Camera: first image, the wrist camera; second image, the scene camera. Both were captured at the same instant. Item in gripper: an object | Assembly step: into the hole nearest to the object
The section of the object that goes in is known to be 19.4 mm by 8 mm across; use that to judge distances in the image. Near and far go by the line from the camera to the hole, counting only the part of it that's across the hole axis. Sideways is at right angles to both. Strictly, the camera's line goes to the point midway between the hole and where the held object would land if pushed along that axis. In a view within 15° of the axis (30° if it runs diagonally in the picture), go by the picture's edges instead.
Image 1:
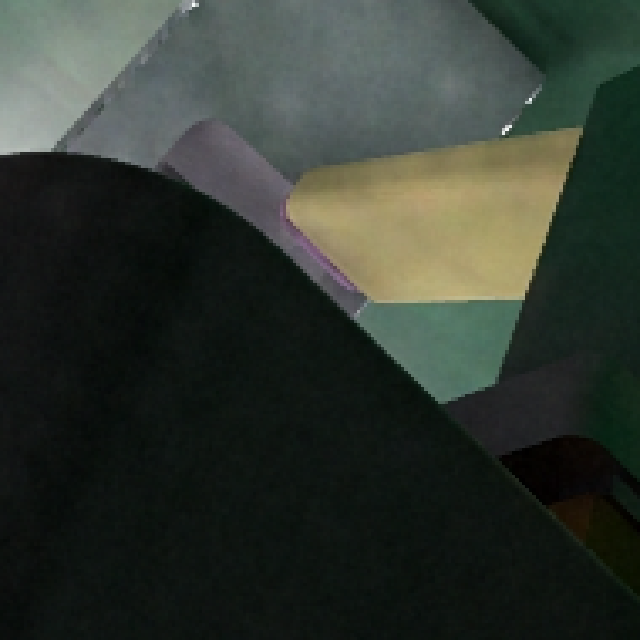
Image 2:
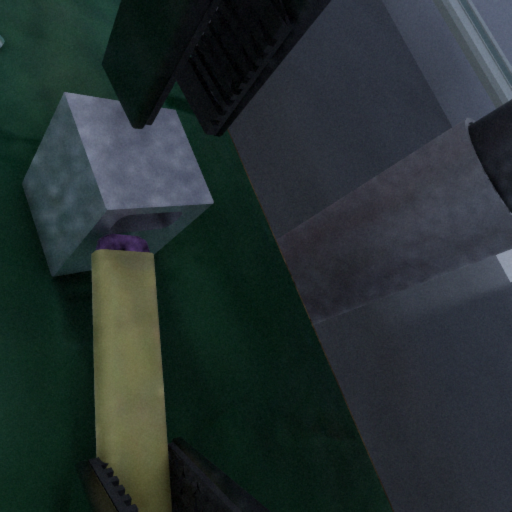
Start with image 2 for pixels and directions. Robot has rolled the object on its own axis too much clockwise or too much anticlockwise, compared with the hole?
anticlockwise
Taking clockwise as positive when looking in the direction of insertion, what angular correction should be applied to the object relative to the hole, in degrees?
3°
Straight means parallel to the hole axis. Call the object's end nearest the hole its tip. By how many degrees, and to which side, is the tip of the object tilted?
15° to the right
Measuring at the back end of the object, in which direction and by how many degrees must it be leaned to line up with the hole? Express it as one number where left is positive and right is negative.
-15°
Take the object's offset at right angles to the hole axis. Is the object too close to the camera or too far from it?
Too close
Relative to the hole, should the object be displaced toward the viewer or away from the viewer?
Away from the viewer
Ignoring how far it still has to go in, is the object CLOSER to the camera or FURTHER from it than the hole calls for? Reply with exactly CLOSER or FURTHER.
CLOSER
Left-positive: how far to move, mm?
-9.1 mm
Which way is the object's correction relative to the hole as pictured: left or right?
Right
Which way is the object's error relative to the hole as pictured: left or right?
Left
